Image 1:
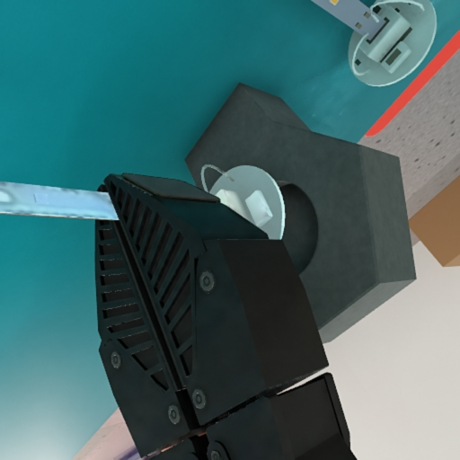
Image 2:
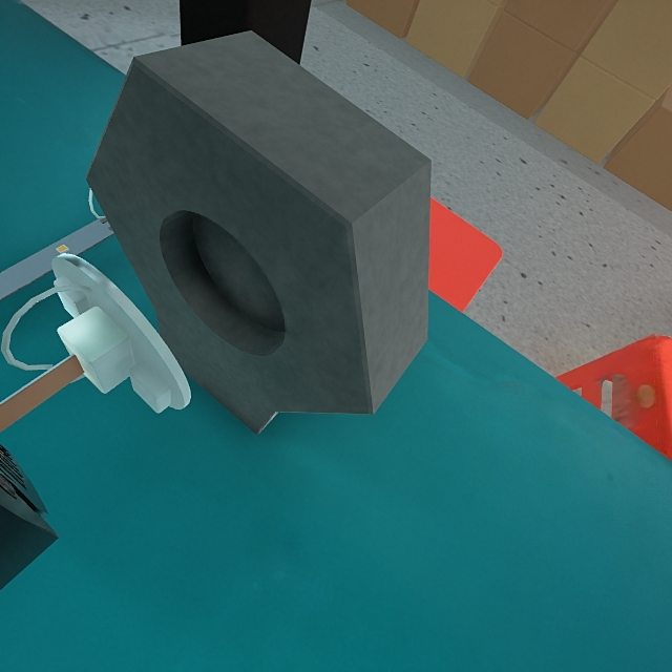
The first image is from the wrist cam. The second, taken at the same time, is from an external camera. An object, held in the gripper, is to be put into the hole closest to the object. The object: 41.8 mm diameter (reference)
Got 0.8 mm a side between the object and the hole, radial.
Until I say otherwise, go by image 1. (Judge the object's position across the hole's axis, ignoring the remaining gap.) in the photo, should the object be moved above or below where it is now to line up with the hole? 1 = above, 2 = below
2

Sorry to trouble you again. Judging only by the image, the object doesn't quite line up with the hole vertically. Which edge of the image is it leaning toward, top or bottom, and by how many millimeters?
Top, 4 mm

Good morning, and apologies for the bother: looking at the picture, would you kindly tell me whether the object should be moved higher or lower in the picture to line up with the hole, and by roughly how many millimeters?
Lower, by 4 mm

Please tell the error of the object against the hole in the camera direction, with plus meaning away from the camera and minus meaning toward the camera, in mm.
-3 mm

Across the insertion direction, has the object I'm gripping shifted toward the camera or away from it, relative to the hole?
It has shifted toward the camera.

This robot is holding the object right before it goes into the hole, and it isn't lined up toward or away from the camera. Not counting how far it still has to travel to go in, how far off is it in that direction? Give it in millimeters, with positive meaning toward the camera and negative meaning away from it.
+3 mm

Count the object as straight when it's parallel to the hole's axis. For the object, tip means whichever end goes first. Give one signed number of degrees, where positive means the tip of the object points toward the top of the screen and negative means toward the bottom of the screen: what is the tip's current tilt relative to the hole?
-3
